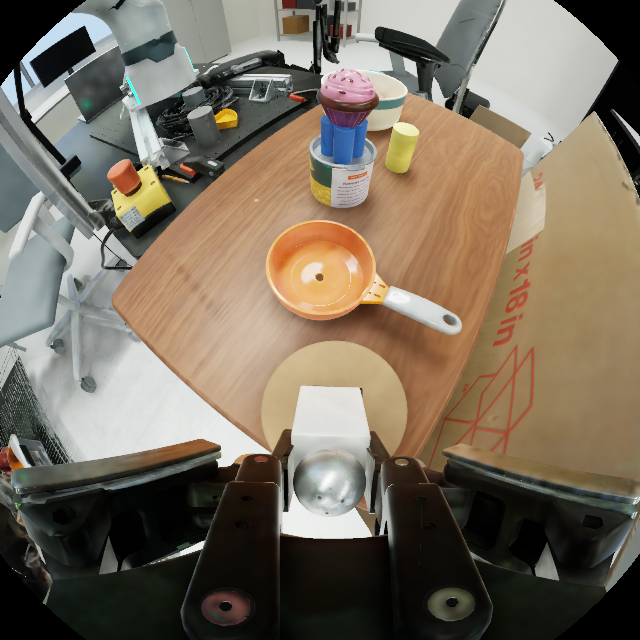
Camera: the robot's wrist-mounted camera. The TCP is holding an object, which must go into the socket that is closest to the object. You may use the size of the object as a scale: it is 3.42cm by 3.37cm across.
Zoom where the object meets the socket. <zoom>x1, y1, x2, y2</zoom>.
<zoom>200, 290, 440, 530</zoom>
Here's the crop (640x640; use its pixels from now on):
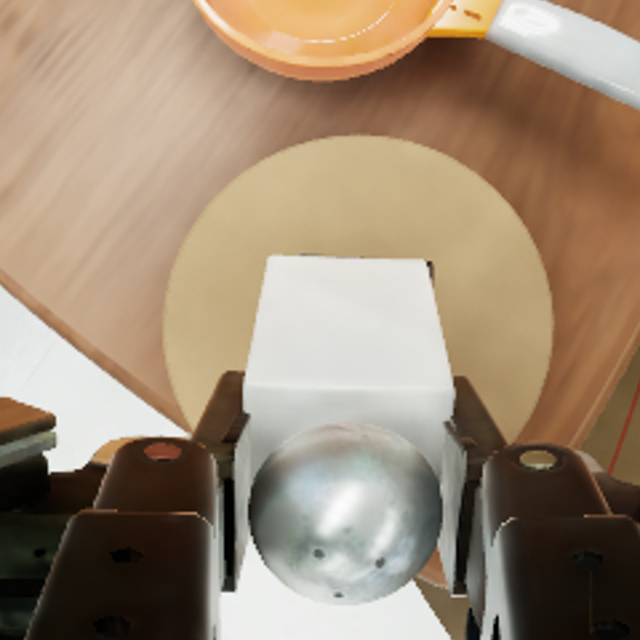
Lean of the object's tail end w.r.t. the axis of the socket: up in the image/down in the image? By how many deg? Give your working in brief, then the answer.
Leading end at x=344, y=331
50 mm back along its center line: x=345, y=449
If it were straight, that would be at x=354, y=337
The difference has a component of 114.0 px down in the image
At about 6.42 px/mm, that's 114.0 / 6.42 = 17.8 mm
Its tail end leans asin(17.8 / 50) = 21° that way, so its leading end points up in the image
Answer: Down, 21°
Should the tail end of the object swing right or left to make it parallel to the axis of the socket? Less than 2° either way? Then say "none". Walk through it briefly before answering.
Leading end at x=344, y=331
50 mm back along its center line: x=345, y=449
If it were straight, that would be at x=354, y=337
The difference has a component of 8.7 px left
At about 6.65 px/mm, that's 8.7 / 6.65 = 1.3 mm
Its tail end leans asin(1.3 / 50) = 1° that way, so its leading end points right
Answer: none
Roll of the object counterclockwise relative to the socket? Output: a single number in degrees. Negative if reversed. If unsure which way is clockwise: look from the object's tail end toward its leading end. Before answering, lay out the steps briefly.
Across its leading end, its midline runs from x=266, y=328 to x=421, y=332
Matched to the socket, that would run from x=267, y=325 to x=421, y=335
So it's rolled about 2° counterclockwise
Answer: 2
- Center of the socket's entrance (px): x=360, y=327
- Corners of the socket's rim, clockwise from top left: x=295, y=252, x=434, y=261, x=426, y=400, x=284, y=392
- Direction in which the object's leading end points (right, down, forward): [0.03, -0.04, 1.00]
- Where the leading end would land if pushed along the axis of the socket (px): x=341, y=329
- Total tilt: 21°
